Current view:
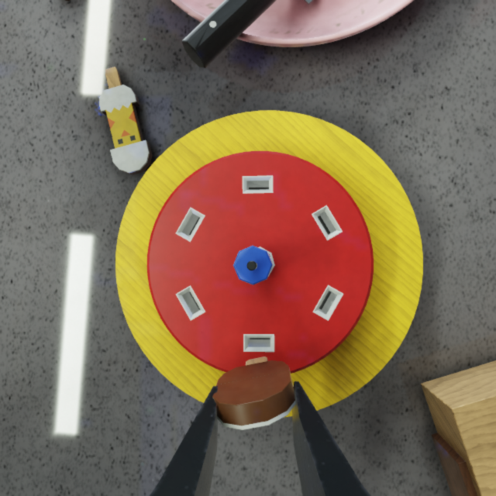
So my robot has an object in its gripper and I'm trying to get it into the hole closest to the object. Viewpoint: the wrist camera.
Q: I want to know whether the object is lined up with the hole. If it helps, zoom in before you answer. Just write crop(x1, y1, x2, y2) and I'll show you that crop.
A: crop(200, 310, 300, 410)
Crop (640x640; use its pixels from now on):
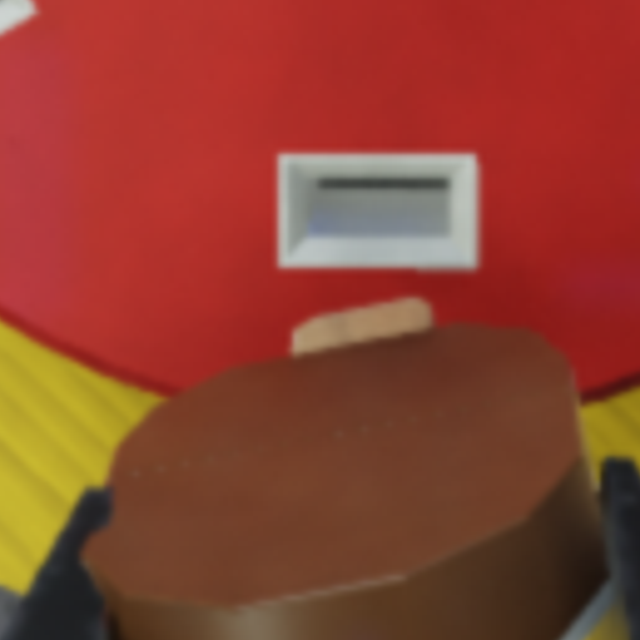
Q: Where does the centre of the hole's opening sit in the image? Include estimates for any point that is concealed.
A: (377, 211)
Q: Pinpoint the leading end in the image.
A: (368, 316)
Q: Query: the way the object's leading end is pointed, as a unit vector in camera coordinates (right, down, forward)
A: [0.05, -0.05, 1.00]
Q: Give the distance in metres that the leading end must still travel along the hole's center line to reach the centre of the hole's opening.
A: Can't tell exactly from nearly end-on: roughly 0.000 to 0.014 m. A look from the side would help.
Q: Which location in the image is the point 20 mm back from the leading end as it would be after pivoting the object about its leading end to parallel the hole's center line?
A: (357, 404)
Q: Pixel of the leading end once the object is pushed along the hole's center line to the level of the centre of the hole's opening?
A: (373, 276)
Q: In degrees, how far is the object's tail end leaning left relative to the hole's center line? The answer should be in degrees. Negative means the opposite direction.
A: 0
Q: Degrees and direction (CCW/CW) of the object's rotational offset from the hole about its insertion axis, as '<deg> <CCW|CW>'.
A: 12 CCW
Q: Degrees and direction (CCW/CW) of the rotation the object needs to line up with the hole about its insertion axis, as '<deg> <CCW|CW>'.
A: 12 CW
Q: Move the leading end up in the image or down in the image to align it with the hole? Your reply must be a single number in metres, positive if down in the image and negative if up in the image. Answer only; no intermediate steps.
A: -0.005
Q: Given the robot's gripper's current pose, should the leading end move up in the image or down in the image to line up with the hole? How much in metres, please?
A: 0.005 m up
